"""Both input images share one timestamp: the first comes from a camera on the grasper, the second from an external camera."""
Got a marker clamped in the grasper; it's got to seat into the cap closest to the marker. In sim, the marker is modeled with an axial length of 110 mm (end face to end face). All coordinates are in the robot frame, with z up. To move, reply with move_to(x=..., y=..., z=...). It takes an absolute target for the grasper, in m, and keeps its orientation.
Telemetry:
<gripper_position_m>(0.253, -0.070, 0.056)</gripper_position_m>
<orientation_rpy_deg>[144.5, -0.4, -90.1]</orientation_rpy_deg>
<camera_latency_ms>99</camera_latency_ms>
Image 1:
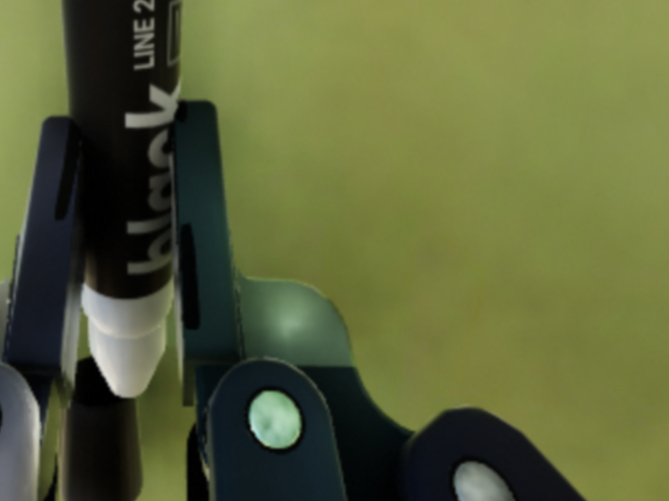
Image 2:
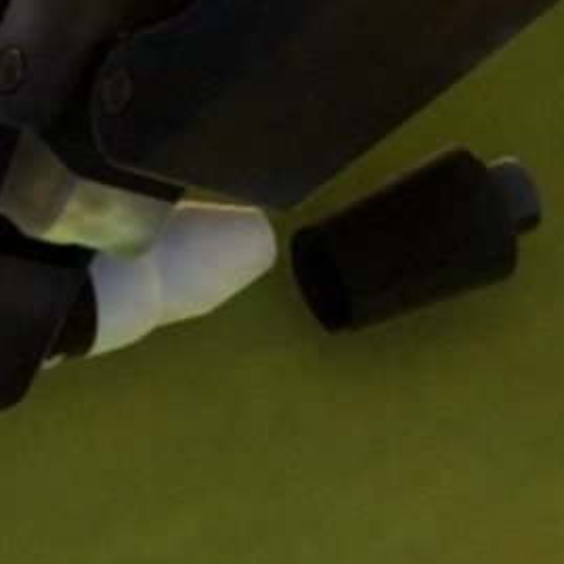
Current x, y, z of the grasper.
(0.253, -0.070, 0.056)
